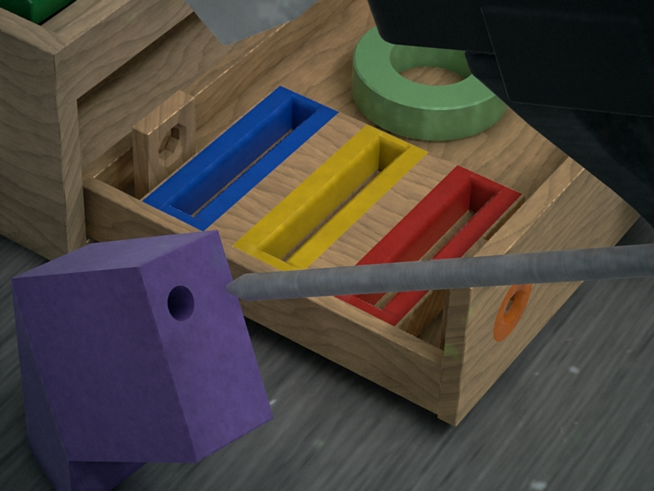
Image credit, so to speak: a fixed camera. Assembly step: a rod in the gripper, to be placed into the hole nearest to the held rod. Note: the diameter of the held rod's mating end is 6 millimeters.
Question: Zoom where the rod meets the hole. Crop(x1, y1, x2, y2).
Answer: crop(50, 160, 300, 410)
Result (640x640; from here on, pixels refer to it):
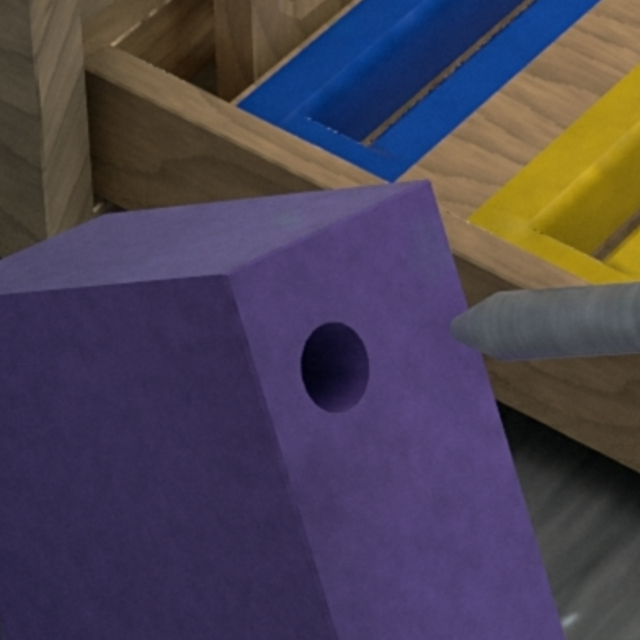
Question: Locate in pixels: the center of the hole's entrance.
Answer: (335, 367)
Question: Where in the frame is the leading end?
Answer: (456, 329)
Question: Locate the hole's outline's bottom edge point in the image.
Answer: (338, 413)
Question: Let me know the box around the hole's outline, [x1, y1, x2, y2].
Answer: [300, 321, 369, 413]
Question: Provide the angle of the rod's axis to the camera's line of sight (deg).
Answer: 43 degrees
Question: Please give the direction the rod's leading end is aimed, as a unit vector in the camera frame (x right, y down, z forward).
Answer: [-0.72, 0.06, 0.69]
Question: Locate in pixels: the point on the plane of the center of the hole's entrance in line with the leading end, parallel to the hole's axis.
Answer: (314, 340)
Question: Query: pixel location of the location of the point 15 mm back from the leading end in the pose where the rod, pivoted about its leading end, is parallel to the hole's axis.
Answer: (576, 320)
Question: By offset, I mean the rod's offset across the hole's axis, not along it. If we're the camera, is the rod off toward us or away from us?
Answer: toward us
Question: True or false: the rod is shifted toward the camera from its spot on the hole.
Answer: True
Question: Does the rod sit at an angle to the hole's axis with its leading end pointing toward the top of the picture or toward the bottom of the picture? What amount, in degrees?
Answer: 0 degrees
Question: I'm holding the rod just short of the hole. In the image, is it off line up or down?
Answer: up
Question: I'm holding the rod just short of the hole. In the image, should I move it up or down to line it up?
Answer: down
